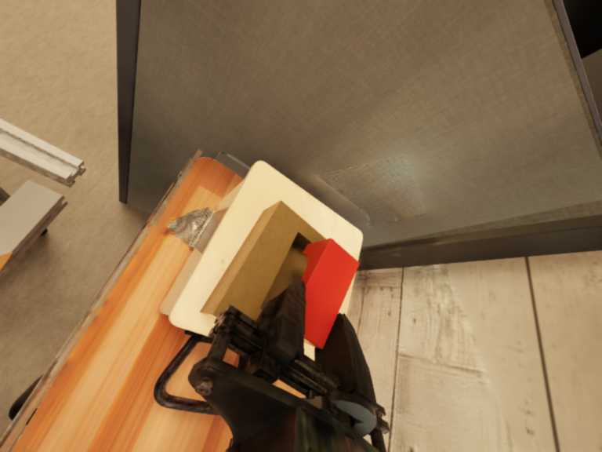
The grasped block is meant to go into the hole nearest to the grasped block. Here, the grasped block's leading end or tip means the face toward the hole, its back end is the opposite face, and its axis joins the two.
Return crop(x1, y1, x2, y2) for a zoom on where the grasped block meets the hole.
crop(160, 150, 410, 400)
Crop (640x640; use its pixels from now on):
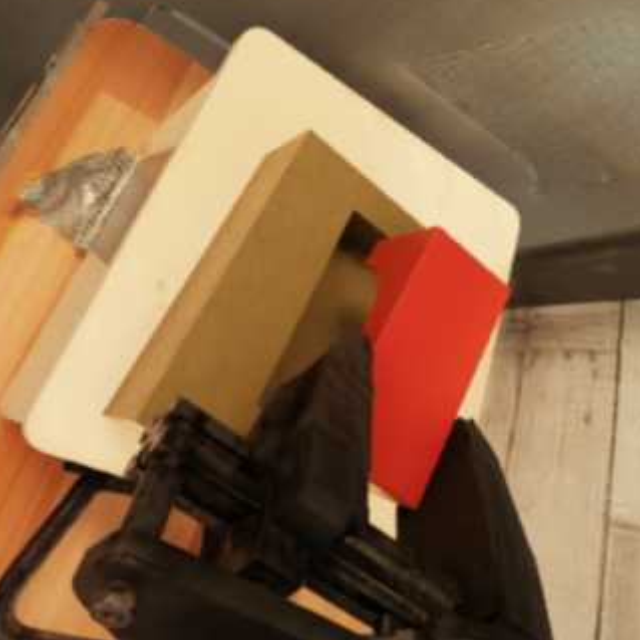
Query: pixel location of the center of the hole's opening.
[350, 327]
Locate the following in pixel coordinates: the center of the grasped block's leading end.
[364, 356]
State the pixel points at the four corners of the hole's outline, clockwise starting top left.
[353, 208], [424, 266], [347, 459], [255, 404]
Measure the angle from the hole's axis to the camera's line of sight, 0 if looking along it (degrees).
35°
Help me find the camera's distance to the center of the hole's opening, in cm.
18.5 cm
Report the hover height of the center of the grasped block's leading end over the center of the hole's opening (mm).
8 mm
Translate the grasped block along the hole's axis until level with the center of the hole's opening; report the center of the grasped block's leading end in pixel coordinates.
[348, 356]
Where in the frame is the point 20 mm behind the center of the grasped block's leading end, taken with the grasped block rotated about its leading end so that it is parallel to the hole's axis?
[411, 354]
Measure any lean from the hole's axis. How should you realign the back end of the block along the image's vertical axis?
Tilt it up
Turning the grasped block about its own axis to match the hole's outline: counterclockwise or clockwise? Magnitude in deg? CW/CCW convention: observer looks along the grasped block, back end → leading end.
Counterclockwise, 3°
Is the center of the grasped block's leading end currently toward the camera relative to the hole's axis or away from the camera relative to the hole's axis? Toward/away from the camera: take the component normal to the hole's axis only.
Toward
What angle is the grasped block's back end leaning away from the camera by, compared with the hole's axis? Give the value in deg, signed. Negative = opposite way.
-6
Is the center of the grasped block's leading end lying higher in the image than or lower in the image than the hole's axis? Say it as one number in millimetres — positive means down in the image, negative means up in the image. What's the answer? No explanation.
8
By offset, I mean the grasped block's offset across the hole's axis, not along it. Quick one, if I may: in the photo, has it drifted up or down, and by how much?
Down, 8 mm
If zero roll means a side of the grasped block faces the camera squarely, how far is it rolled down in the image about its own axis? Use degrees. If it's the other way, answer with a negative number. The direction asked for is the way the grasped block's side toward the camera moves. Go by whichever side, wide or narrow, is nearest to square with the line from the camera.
-29
